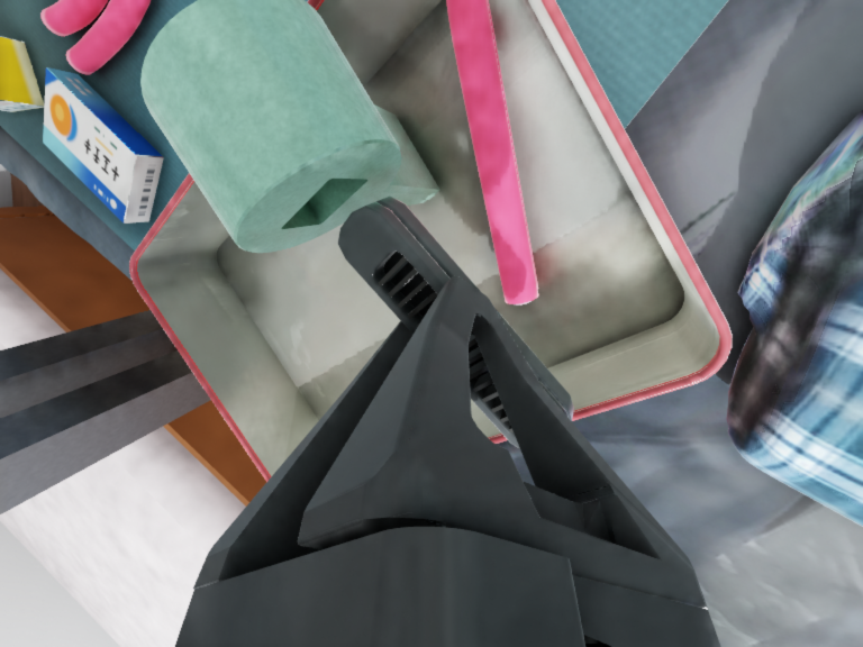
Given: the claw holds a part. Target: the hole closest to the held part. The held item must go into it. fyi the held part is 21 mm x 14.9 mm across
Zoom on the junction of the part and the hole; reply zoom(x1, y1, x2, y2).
zoom(170, 20, 590, 440)
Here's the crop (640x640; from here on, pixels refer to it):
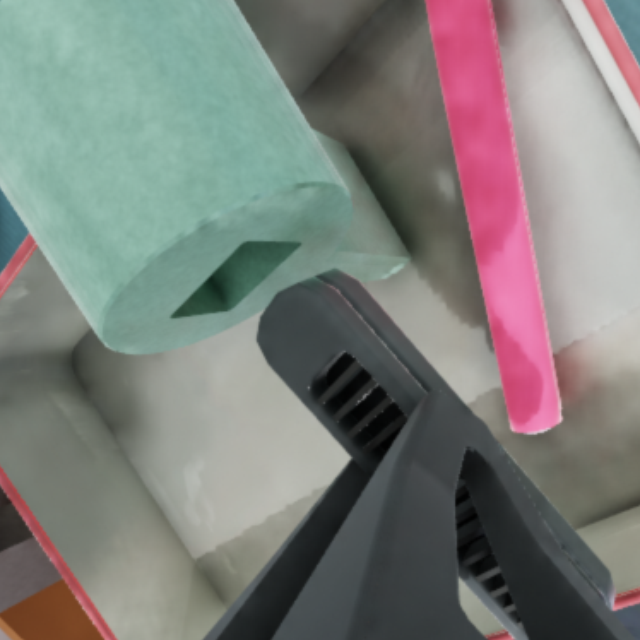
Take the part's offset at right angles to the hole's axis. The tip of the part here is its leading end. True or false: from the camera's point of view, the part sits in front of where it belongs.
True
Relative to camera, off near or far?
Near
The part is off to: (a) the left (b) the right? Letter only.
b
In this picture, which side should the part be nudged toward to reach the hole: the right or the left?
It should be nudged toward the left.
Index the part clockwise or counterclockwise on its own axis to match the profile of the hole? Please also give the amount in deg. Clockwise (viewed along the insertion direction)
8° clockwise
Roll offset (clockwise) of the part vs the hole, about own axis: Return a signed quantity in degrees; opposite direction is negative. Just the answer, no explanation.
-8
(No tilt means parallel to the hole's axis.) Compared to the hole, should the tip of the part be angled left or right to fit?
Right.
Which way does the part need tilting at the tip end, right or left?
Right
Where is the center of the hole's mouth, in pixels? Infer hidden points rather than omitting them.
[236, 280]
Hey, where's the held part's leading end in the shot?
[289, 295]
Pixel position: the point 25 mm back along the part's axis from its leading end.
[372, 389]
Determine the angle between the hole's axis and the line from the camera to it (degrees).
71
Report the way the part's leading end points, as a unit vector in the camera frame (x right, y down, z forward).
[-0.66, -0.75, -0.09]
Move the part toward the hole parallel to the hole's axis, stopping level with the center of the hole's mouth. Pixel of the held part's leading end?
[263, 254]
